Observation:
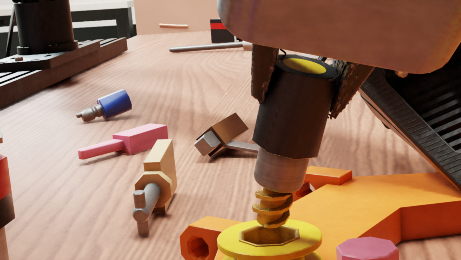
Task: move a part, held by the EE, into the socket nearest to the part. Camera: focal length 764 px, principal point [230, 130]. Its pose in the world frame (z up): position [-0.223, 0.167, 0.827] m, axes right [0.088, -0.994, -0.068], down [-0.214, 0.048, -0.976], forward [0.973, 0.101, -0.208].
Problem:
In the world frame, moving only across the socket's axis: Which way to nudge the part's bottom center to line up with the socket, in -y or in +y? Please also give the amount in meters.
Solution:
-y, 0.0001 m
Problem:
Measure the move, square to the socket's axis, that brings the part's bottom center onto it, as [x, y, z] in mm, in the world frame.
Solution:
[-0.1, -0.1, 0.0]
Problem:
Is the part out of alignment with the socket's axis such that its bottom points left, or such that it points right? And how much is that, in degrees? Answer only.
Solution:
Left, 15°
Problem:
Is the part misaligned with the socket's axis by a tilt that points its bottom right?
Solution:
No
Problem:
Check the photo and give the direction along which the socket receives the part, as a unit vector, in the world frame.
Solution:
[0.00, 0.00, -1.00]
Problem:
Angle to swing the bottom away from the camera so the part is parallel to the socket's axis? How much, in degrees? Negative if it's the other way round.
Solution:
-10
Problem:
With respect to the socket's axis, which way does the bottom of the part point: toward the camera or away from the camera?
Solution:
Away
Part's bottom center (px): [268, 221]
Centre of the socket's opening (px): [269, 234]
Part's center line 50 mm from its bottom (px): [302, 76]
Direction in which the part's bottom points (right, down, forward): [-0.18, 0.91, 0.37]
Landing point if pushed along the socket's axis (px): [269, 234]
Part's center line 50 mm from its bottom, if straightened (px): [258, 67]
